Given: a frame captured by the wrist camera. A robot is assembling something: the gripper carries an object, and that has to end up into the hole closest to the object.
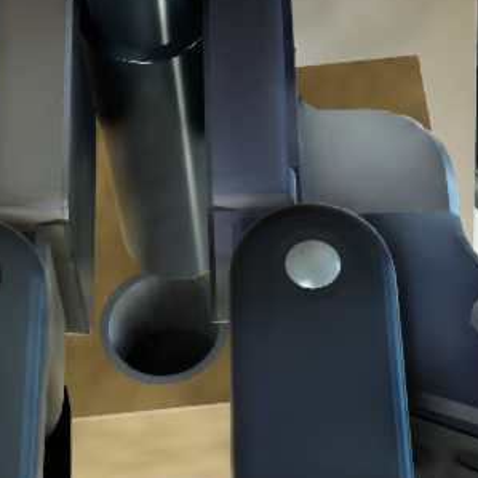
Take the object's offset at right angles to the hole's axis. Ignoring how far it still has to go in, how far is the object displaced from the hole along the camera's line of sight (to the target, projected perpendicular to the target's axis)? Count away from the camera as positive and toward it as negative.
-5.3 mm
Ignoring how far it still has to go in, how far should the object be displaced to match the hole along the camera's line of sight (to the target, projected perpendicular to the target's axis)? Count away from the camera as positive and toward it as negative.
+5.3 mm
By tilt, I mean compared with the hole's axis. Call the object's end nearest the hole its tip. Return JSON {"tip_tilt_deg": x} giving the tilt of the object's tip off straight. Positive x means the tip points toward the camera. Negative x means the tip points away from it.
{"tip_tilt_deg": -3.5}
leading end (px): [179, 229]
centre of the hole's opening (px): [164, 324]
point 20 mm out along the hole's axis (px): [148, 241]
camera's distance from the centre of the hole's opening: 21.6 cm
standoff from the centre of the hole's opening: 30.5 mm
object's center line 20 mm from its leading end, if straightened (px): [163, 124]
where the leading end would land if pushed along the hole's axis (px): [199, 358]
